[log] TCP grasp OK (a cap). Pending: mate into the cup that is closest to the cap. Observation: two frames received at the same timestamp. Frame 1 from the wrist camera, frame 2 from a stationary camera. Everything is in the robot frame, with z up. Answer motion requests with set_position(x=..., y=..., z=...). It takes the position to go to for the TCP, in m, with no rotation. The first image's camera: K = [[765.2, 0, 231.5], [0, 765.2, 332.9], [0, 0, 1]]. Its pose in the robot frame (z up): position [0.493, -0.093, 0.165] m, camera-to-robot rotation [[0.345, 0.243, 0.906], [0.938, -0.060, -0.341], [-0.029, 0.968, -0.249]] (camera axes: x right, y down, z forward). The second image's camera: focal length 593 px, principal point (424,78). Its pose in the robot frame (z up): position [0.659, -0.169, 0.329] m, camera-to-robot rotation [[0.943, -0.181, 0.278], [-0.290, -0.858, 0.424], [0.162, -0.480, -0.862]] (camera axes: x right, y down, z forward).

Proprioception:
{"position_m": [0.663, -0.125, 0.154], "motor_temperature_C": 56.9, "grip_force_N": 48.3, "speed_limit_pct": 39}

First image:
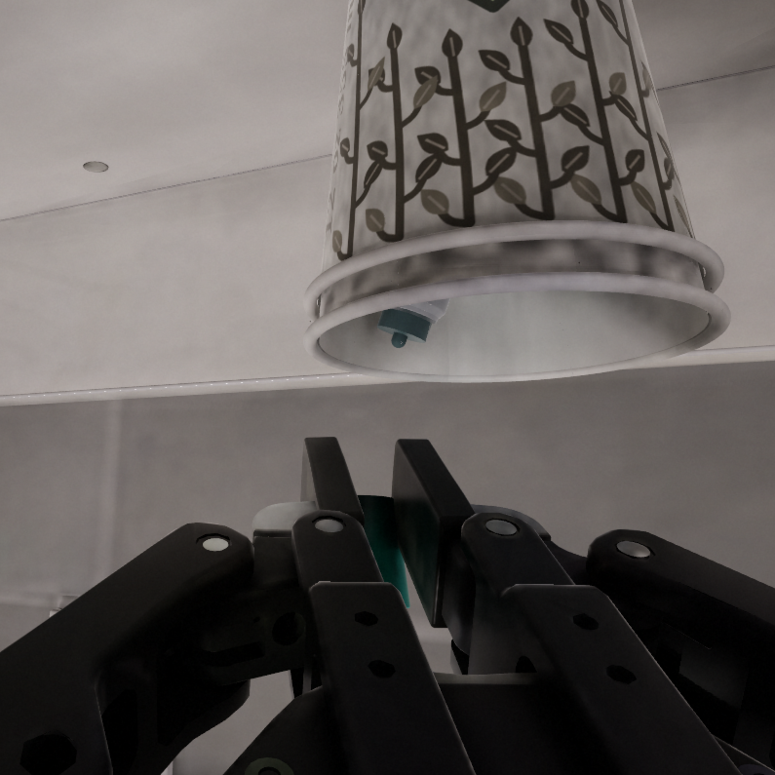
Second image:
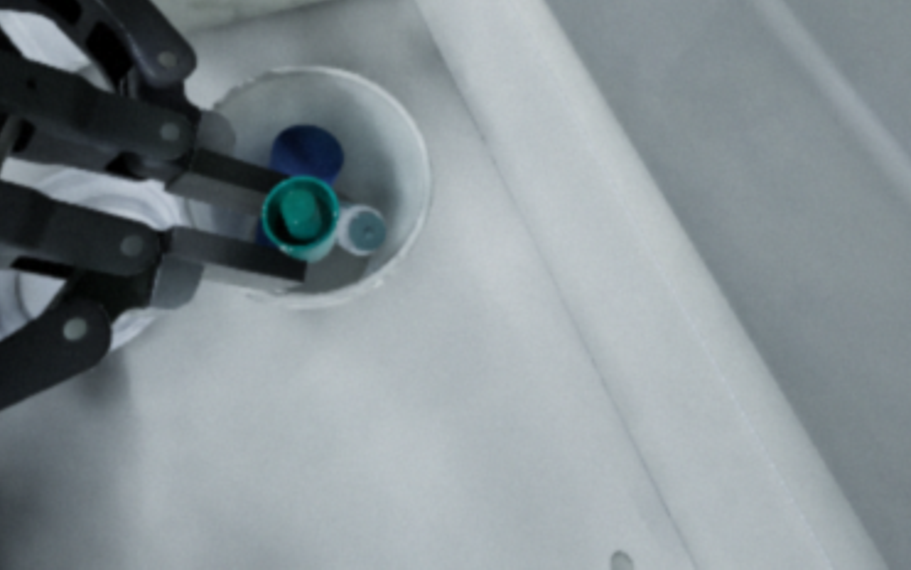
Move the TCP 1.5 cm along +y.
set_position(x=0.663, y=-0.110, z=0.154)
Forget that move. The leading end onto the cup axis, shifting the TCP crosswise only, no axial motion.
set_position(x=0.670, y=-0.094, z=0.154)
